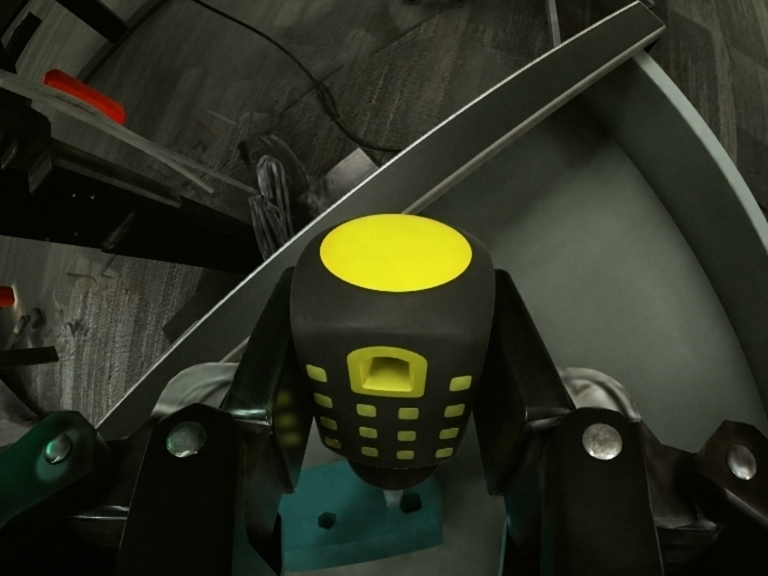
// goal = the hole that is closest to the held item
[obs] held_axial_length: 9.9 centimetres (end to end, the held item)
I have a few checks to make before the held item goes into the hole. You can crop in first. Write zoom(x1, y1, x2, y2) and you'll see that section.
zoom(330, 440, 460, 570)
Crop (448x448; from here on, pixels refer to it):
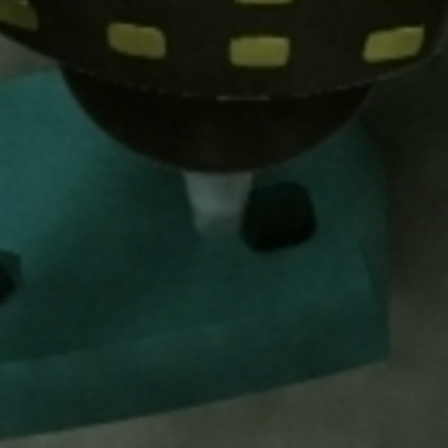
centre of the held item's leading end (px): (216, 227)
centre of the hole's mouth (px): (276, 216)
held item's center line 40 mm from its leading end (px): (219, 34)
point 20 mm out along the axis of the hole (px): (244, 121)
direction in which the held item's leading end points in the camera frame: [0.01, 0.80, 0.60]
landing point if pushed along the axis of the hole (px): (227, 252)
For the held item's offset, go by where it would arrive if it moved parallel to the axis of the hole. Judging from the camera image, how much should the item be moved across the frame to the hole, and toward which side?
5.8 mm toward the right
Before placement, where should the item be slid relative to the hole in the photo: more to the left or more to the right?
It should be slid more to the right.
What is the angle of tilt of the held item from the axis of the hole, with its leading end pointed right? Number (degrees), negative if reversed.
-8.2
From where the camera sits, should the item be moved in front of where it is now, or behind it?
behind
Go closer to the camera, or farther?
Farther.
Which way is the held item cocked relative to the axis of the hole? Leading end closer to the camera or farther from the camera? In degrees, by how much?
farther, 8.6°
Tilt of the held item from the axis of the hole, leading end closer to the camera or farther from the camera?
farther
